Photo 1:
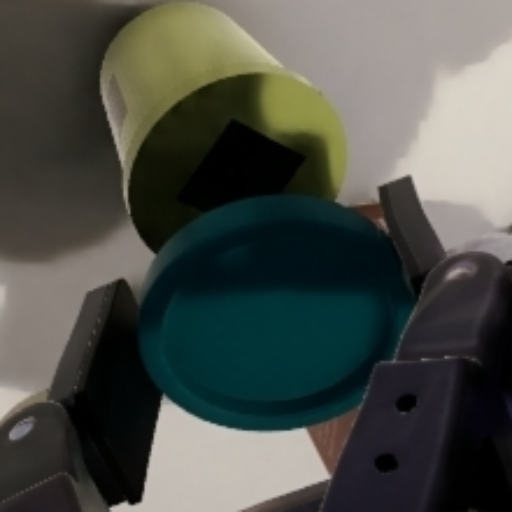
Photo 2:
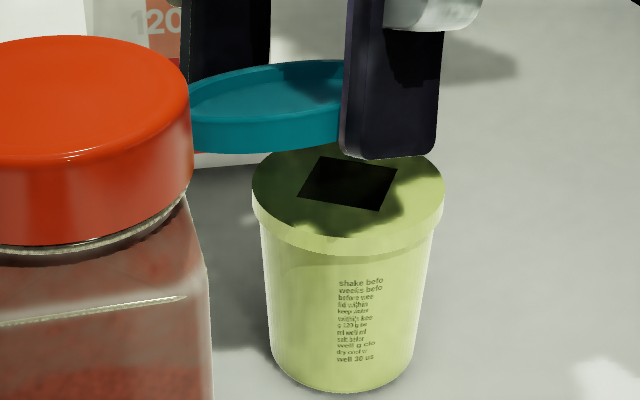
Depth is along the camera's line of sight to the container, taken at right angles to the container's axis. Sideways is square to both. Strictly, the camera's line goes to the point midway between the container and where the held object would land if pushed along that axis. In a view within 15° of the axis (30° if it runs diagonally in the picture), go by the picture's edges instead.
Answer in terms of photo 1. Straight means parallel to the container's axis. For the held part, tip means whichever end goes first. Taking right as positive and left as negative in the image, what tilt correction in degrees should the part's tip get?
-15°

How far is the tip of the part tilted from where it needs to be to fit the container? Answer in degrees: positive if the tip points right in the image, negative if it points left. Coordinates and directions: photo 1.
+15°

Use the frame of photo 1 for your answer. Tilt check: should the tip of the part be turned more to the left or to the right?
left

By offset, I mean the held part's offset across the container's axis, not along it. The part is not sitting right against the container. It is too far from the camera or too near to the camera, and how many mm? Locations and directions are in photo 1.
Too far from the camera, by 14 mm.

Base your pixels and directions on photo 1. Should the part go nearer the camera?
Yes

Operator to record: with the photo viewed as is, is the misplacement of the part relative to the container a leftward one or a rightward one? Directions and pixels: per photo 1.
Leftward

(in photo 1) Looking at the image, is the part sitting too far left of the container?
Yes
